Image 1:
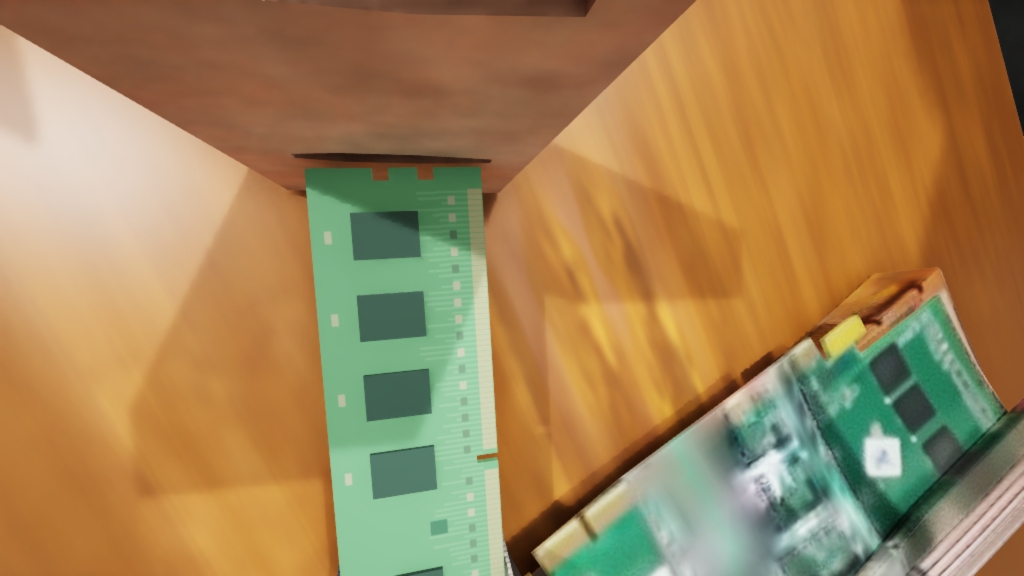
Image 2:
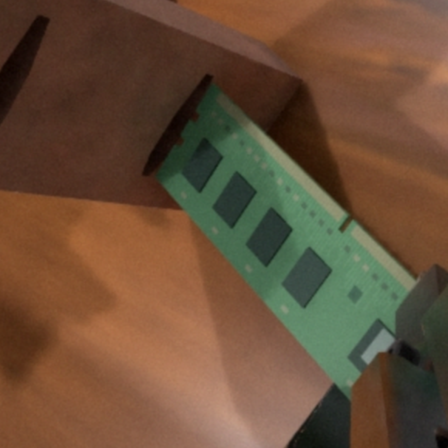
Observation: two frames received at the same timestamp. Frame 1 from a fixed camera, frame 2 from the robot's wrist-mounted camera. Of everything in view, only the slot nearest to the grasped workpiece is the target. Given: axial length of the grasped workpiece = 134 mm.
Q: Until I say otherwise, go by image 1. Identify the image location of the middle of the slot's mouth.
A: (396, 159)
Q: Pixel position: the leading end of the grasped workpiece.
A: (396, 167)
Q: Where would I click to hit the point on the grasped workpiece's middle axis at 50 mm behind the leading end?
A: (412, 441)
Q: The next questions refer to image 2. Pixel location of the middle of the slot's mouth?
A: (177, 126)
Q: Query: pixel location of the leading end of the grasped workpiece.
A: (184, 130)
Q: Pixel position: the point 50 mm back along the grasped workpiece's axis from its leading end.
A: (299, 256)
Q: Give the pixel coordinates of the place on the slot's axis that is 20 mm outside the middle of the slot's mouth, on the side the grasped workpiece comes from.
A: (218, 174)
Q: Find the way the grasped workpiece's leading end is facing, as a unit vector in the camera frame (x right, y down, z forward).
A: [-0.64, -0.63, 0.44]
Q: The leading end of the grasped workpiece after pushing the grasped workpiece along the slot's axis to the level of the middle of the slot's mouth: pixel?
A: (182, 128)
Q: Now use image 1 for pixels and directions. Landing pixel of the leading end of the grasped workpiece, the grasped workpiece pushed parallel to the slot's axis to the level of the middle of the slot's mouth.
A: (396, 161)
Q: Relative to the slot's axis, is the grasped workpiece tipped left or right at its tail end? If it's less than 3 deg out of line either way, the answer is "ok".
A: ok
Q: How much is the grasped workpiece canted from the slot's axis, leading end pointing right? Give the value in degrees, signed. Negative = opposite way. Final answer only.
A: -1
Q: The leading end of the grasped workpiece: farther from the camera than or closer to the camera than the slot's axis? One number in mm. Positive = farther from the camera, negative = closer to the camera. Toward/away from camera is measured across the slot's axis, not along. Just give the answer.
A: 2.0
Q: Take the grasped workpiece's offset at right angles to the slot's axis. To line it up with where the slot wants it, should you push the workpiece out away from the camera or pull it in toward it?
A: Pull in
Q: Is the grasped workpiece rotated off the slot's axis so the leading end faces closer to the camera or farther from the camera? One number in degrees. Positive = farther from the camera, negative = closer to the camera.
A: 0
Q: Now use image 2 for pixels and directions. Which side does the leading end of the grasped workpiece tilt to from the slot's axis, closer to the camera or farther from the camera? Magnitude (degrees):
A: 0 deg
